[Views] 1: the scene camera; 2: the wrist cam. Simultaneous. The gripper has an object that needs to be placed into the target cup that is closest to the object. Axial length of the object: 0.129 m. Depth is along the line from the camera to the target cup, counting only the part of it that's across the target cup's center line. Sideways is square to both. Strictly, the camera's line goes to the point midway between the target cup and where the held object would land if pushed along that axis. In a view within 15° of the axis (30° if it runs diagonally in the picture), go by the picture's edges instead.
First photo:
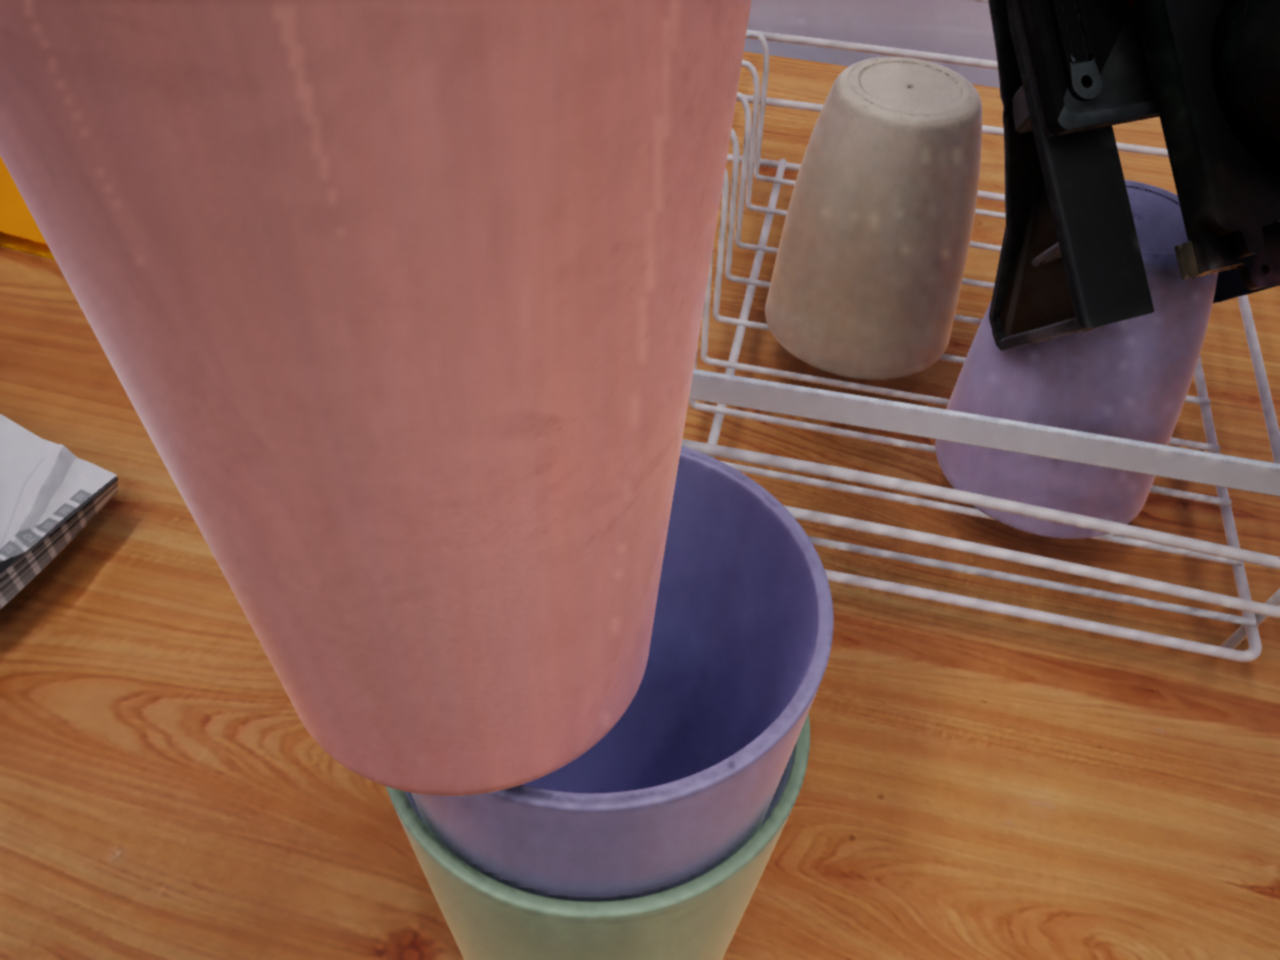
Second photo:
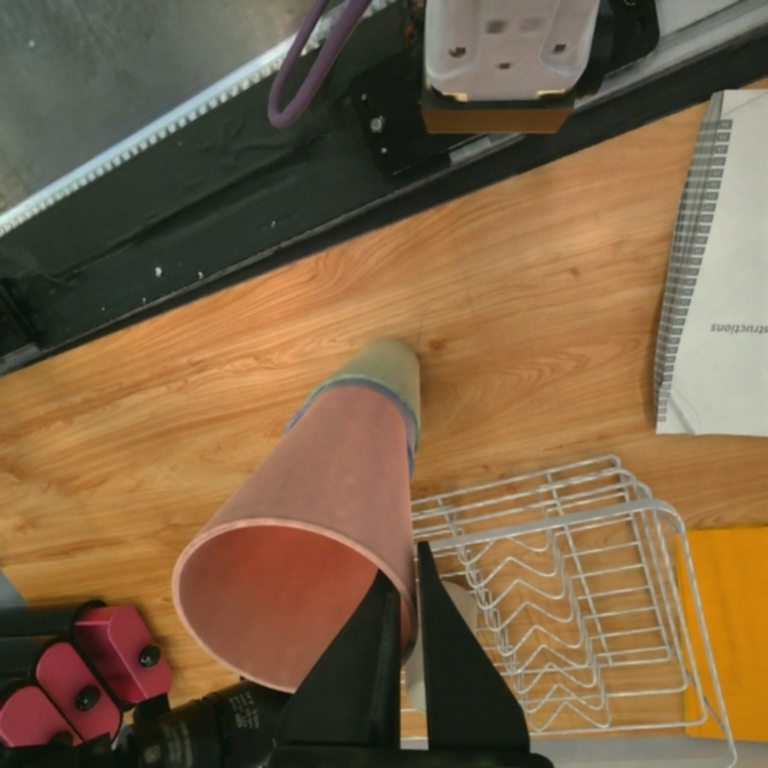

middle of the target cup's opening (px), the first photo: (595, 593)
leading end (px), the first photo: (472, 650)
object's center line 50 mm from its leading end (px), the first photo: (436, 424)
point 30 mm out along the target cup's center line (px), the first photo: (595, 477)
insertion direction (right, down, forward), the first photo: [-0.03, 0.71, 0.70]
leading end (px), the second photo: (355, 429)
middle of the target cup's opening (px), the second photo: (345, 459)
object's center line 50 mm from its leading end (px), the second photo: (339, 479)
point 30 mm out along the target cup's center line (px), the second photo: (332, 488)
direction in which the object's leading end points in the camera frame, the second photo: [0.11, -0.42, 0.90]
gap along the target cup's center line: 2.9 mm
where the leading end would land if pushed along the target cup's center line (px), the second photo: (357, 427)
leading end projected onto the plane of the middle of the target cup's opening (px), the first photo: (473, 660)
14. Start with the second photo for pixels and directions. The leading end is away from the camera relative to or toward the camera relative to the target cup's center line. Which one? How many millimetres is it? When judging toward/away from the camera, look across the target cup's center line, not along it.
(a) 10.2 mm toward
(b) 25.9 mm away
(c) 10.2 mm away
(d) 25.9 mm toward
d
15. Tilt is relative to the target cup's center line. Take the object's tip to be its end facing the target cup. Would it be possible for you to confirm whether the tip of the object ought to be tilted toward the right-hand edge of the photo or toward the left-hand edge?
It ought to be tilted toward the right-hand edge.
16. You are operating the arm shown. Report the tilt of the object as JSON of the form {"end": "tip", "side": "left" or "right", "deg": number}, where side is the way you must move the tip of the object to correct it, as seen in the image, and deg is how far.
{"end": "tip", "side": "right", "deg": 4}
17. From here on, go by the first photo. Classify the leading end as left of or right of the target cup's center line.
left
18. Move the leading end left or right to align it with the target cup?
right
